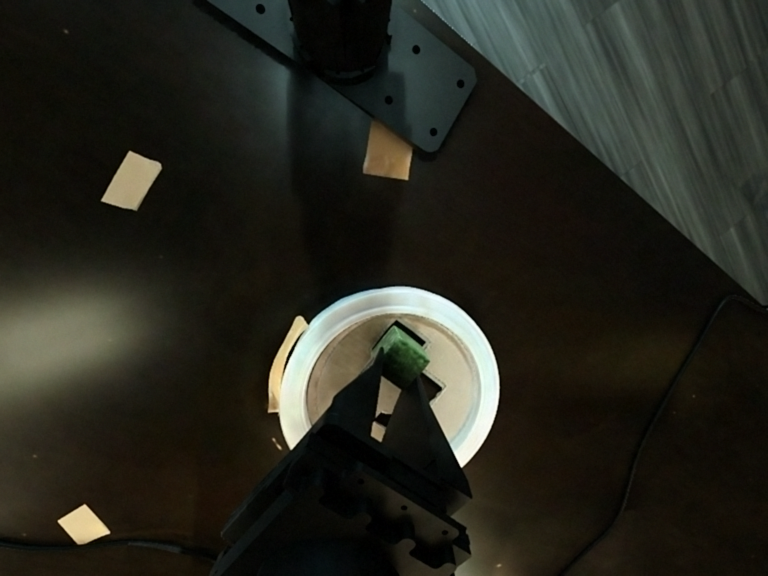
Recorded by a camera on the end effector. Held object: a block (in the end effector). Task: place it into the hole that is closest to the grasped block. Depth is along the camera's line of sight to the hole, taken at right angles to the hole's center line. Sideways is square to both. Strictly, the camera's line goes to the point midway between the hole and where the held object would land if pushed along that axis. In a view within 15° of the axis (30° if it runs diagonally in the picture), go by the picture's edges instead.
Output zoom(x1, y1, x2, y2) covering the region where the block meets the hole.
zoom(340, 310, 460, 430)
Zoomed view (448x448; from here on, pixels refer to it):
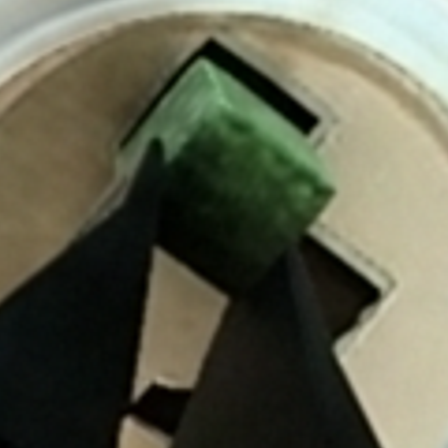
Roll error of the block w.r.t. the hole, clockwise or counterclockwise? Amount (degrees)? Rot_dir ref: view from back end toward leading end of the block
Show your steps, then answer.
Across its leading end, its midline runs from (166, 198) to (254, 93)
Matched to the hole, that would run from (168, 200) to (252, 92)
So it's rolled about 2° clockwise
Answer: clockwise, 2°
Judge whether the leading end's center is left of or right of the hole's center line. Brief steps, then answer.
Leading end at (210, 146), hole at (229, 133)
Gap along the axis ≈ 4.1 mm
Pushed straight in, it lands at (207, 139)
Its miss has a component of 22.9 px left
Scale that way ≈ 4.6 px/mm
Offset = 22.9 / 4.6 = 5.0 mm
Answer: left
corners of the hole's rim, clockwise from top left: (211, 22), (341, 116), (246, 239), (114, 150)
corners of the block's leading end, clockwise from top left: (200, 52), (306, 134), (219, 237), (112, 158)
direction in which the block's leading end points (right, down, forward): [-0.09, -0.15, 0.99]
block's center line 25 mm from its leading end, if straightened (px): (232, 196)
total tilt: 2°
